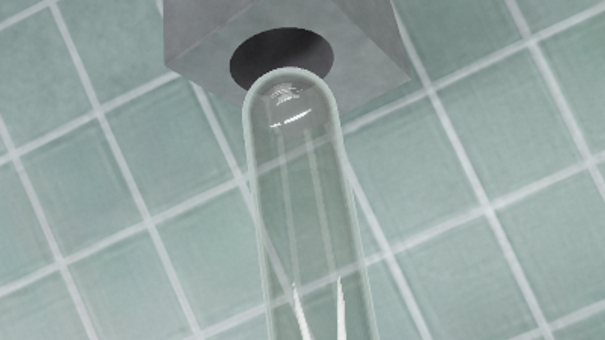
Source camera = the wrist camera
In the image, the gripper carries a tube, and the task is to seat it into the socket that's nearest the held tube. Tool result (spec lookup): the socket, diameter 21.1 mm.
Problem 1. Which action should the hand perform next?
Swing the tube's back end 9° nearer to the camera, pivoting on its leading end. Move the tube 2.2 mm nearer to the camera. Then guide it straight in.

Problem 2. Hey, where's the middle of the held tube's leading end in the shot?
[283, 73]

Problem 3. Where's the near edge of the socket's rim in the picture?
[276, 28]

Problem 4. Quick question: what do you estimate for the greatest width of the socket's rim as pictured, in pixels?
105 px

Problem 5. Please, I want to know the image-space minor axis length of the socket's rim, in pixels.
68 px

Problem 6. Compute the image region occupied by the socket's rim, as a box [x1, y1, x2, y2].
[229, 27, 333, 96]

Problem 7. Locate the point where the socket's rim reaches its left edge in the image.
[230, 72]

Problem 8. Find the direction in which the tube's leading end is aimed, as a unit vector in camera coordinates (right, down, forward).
[-0.14, -0.94, 0.31]

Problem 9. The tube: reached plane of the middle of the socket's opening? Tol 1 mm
yes

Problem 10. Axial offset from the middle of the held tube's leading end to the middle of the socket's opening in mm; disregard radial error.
0.6 mm

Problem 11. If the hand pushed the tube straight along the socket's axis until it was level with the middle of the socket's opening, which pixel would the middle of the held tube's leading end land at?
[283, 71]

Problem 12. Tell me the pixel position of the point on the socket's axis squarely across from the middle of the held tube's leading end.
[282, 67]

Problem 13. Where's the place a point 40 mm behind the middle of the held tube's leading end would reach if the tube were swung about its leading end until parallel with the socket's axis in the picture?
[312, 260]
